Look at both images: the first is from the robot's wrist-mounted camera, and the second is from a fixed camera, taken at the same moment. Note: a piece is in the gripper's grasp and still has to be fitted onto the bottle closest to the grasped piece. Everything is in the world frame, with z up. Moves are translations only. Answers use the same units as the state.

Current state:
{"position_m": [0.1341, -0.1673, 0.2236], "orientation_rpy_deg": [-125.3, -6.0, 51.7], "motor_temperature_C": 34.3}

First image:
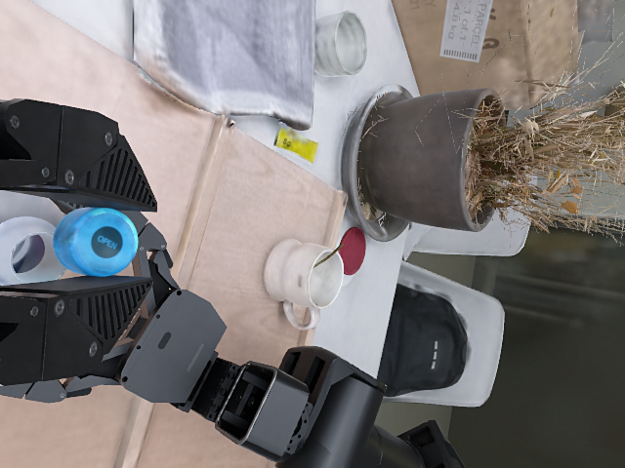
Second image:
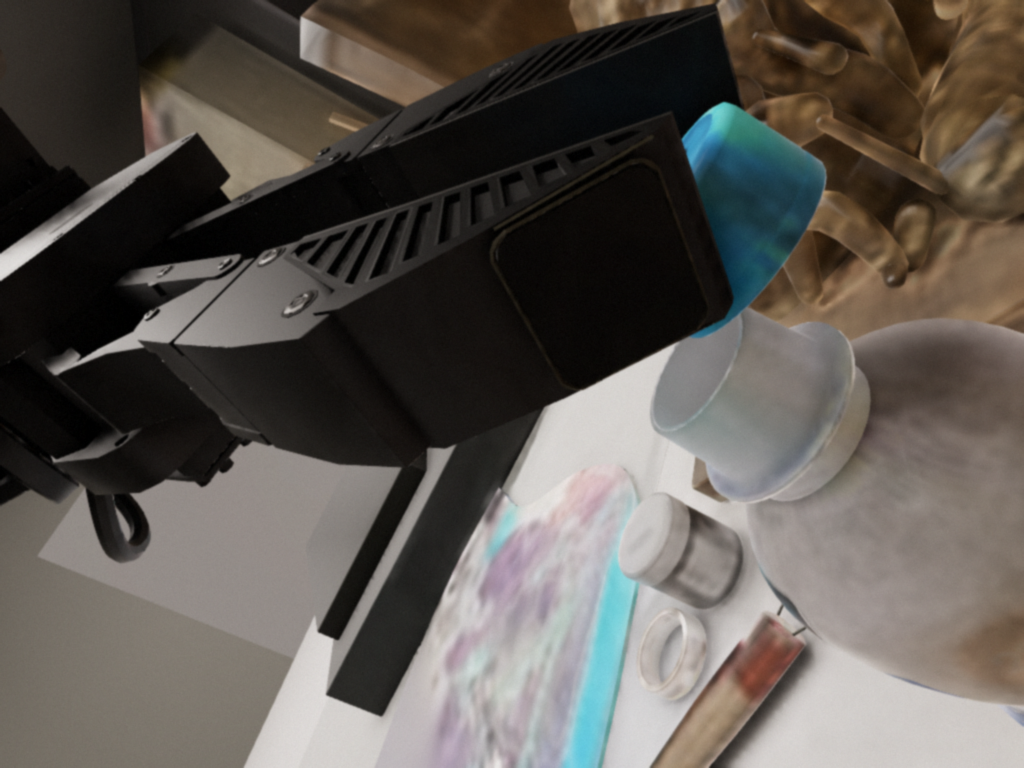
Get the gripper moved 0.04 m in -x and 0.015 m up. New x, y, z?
[0.0941, -0.1673, 0.2386]

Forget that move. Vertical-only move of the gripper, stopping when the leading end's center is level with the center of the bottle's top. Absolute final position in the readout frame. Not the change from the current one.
[0.1341, -0.1673, 0.2194]
